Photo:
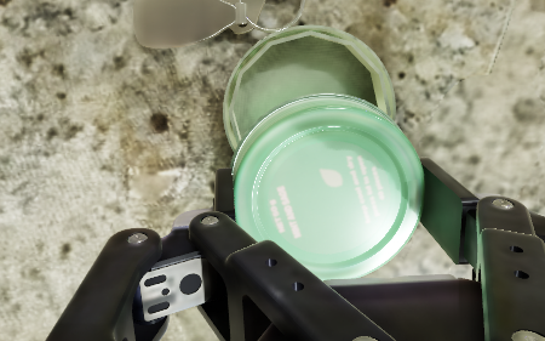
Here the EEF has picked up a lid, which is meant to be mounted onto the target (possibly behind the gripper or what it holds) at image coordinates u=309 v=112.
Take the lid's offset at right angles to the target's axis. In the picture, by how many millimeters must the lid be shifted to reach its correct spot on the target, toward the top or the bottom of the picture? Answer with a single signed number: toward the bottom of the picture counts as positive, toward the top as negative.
-27.1 mm
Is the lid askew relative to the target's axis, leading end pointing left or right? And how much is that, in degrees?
2° left
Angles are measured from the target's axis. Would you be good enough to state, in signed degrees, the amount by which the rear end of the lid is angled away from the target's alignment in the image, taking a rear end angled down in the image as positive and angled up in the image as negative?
+5°
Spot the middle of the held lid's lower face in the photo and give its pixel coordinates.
(320, 183)
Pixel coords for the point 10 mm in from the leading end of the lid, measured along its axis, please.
(326, 194)
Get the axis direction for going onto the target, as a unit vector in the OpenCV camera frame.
[0.03, -0.15, 0.99]
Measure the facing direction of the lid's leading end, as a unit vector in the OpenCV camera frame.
[-0.01, -0.23, 0.97]
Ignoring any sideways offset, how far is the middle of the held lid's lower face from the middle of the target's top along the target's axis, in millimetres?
Hard to tell when looking along the axis: about 0 to 10 mm. A look from the side would help.
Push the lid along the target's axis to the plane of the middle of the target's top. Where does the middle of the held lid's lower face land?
(319, 179)
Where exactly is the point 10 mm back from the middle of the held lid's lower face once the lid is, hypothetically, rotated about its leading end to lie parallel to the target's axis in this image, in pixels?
(325, 192)
